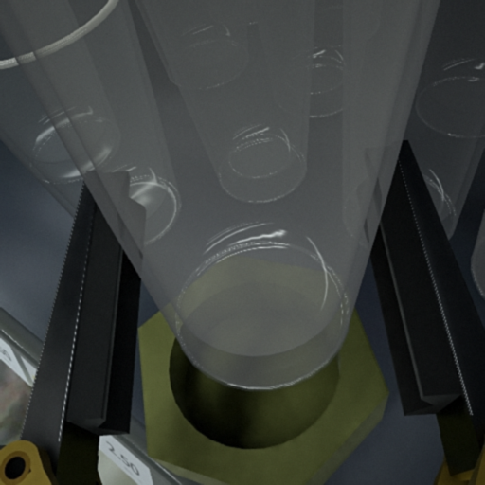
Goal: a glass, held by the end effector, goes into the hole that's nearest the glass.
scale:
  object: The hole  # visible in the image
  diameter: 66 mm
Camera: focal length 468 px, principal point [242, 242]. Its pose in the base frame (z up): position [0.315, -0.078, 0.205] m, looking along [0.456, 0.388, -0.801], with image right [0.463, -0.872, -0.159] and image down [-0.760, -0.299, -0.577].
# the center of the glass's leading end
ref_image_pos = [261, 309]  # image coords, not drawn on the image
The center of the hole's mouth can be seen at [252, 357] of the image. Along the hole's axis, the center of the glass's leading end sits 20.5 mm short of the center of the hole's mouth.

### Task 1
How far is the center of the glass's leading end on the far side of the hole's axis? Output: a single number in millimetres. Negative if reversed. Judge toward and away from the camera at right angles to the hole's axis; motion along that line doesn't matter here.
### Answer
7
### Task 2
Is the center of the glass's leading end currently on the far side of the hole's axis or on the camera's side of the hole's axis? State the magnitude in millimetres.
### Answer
Far side, 7 mm
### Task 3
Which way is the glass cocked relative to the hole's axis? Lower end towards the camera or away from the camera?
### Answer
Towards
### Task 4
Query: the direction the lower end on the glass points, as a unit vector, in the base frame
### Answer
[-0.10, 0.01, -0.99]
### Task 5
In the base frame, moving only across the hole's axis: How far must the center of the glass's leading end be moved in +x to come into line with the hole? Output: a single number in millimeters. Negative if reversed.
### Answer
-11
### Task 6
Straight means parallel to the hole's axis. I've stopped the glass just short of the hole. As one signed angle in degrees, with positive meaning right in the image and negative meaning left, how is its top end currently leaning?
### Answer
4.6°
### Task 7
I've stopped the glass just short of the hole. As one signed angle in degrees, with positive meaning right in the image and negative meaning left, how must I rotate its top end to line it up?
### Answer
-4.6°
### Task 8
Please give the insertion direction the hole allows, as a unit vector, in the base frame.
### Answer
[0.00, 0.00, -1.00]
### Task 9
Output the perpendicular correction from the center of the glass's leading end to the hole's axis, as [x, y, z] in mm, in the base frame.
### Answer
[-11.0, 1.2, 0.0]
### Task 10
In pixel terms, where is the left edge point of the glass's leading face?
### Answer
[177, 333]
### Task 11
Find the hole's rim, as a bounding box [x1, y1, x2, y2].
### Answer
[169, 283, 340, 448]
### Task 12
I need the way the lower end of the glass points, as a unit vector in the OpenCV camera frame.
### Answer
[0.10, 0.65, 0.76]
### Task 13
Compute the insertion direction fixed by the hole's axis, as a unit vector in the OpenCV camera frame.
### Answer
[0.16, 0.58, 0.80]
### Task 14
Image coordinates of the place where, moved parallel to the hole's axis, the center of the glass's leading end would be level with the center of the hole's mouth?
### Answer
[267, 333]
